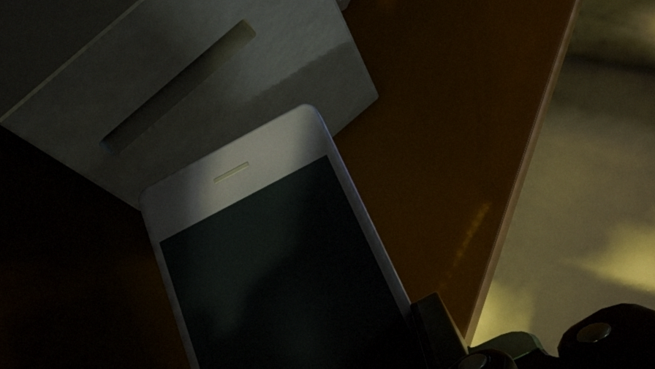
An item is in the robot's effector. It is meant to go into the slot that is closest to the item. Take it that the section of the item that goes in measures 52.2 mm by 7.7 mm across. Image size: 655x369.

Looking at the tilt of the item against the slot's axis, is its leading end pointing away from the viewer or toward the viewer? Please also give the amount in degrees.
Toward, 6°

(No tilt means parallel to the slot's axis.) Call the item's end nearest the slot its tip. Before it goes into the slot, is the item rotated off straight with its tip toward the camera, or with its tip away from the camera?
It's rotated with its tip toward the camera.

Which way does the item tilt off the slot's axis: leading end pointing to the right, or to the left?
Right

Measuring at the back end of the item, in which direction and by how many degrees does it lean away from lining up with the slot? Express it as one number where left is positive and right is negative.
+15°

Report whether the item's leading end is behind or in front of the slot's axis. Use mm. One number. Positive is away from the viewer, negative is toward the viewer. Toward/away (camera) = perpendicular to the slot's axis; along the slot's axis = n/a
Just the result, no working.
0.2
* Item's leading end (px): (226, 149)
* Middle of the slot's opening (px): (178, 88)
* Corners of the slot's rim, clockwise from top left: (96, 143), (245, 16), (257, 35), (114, 156)
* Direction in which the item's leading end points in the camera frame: [-0.37, -0.83, 0.42]
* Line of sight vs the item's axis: 63°
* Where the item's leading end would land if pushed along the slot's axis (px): (178, 89)
